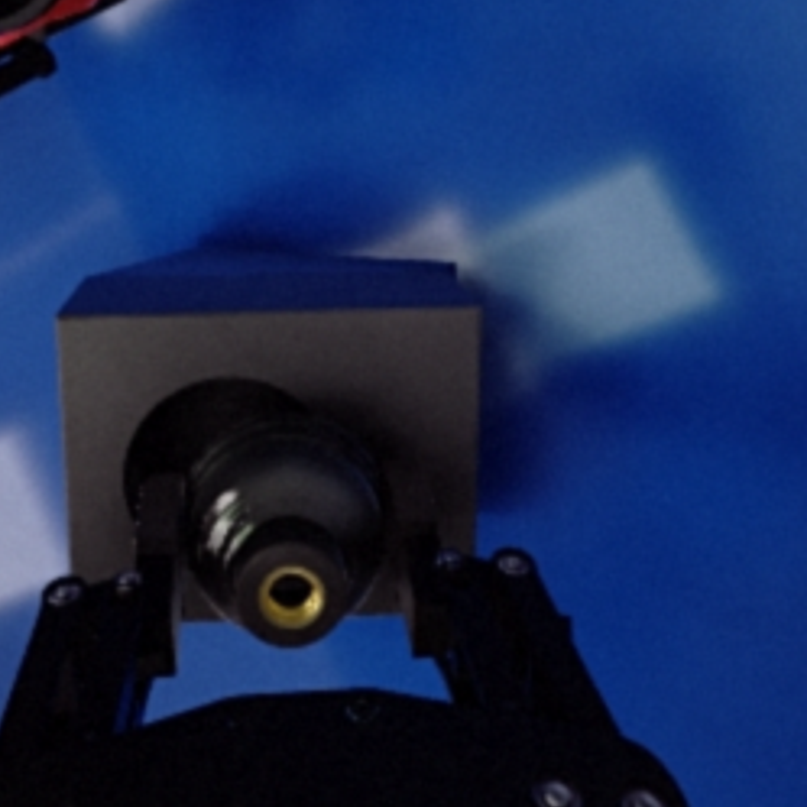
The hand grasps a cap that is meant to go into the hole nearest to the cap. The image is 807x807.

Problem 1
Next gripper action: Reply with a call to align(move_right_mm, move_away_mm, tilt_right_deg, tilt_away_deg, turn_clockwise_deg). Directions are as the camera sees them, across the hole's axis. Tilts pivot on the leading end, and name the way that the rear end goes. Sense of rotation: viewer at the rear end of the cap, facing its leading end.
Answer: align(-10.9, -4.5, 0, 2, 0)
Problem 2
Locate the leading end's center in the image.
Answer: [283, 507]
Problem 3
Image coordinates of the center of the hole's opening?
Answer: [230, 478]
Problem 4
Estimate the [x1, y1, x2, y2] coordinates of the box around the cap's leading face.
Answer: [182, 410, 383, 601]
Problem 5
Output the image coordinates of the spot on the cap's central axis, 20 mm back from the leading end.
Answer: [288, 561]
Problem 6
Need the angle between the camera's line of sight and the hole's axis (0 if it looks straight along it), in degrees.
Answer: 27
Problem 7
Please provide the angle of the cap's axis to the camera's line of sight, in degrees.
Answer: 27
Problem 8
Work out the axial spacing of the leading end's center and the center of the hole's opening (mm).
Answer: 4
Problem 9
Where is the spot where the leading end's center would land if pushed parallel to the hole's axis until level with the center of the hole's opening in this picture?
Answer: [282, 497]
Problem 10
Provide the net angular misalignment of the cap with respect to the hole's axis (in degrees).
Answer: 2
